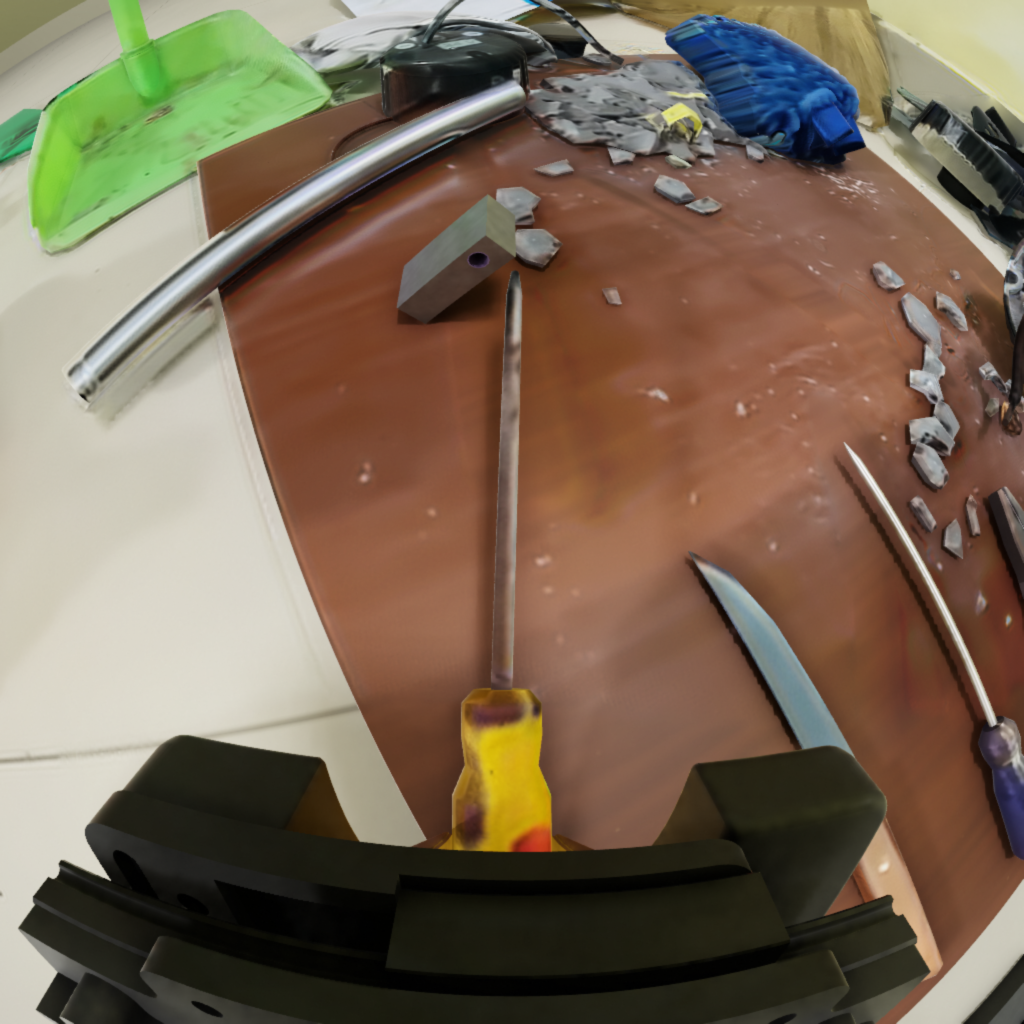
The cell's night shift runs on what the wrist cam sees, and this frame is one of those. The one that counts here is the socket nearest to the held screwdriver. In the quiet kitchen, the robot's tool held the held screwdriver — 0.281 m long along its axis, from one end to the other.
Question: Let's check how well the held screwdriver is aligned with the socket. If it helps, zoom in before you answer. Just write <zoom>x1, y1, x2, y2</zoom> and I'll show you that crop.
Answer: <zoom>440, 200, 590, 350</zoom>
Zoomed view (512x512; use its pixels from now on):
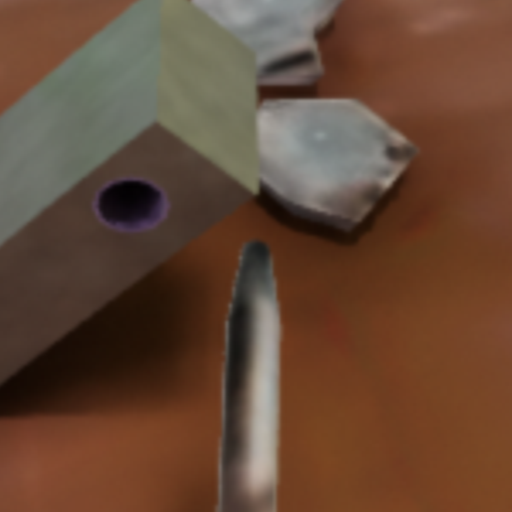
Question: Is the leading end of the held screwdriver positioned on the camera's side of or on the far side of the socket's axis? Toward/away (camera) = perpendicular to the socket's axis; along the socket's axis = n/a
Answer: camera's side
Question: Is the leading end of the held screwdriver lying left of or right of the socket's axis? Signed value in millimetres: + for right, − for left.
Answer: +14.5
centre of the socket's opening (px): (131, 205)
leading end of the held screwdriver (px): (255, 249)
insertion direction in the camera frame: [0.00, -0.93, 0.37]
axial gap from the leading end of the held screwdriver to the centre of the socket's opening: 10.5 mm
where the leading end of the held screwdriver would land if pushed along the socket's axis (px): (254, 191)
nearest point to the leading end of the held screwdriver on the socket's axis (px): (128, 262)
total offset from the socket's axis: 14.8 mm
